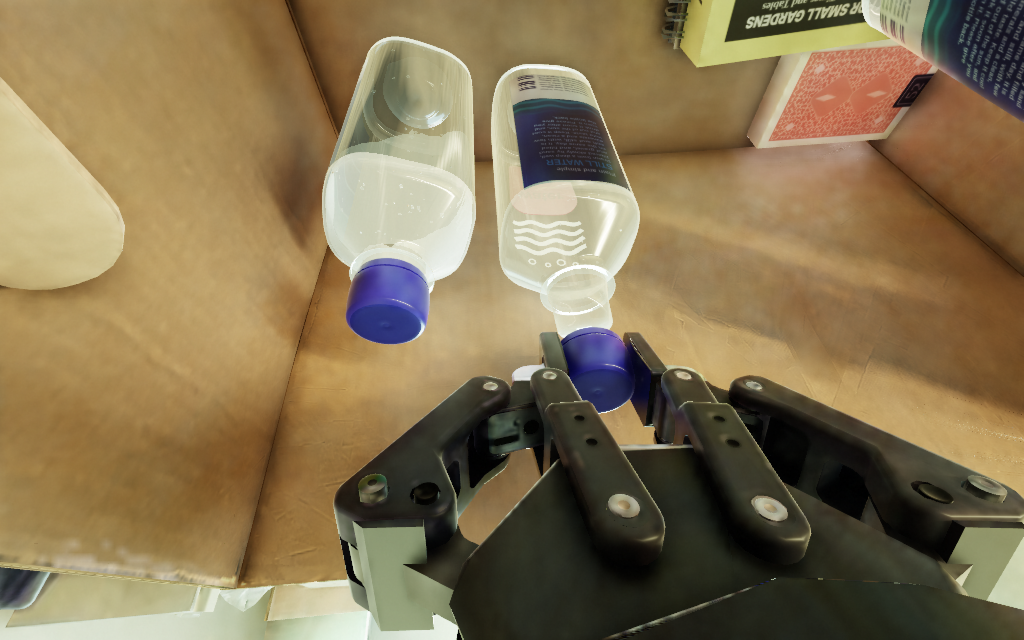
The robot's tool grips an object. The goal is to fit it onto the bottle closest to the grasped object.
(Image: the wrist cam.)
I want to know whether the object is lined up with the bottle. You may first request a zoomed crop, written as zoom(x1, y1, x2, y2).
zoom(520, 280, 650, 410)
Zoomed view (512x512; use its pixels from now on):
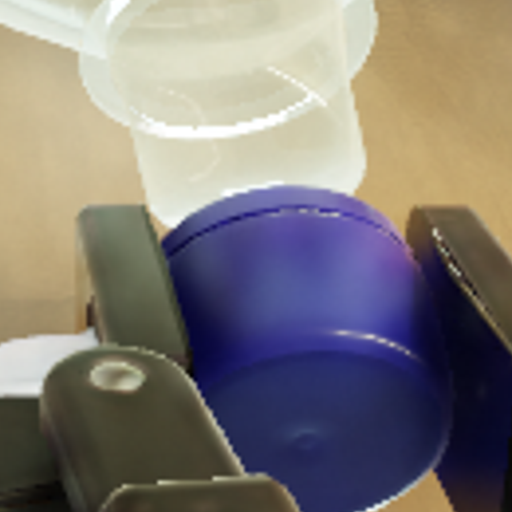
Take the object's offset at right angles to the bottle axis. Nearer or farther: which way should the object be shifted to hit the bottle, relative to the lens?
Nearer
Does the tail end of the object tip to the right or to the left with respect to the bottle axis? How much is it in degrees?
0 deg
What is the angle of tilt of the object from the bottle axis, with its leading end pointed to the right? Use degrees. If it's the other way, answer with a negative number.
0
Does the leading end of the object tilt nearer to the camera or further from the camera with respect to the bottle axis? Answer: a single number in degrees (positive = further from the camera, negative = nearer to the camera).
14
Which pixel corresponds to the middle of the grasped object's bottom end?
x=273, y=282
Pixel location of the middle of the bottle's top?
x=255, y=181
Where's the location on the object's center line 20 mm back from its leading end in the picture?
x=303, y=428
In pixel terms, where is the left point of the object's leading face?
x=139, y=307
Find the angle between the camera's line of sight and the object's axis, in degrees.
45 deg
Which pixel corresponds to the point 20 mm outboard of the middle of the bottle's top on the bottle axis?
x=291, y=347
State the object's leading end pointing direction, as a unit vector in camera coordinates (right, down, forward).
[0.00, -0.64, 0.77]
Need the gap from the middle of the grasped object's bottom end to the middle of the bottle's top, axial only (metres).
0.009 m
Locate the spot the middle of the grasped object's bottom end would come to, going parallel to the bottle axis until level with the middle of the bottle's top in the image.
x=258, y=213
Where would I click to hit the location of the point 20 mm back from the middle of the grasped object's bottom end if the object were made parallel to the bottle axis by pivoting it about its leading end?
x=310, y=455
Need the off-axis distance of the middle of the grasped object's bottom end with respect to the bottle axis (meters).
0.006 m
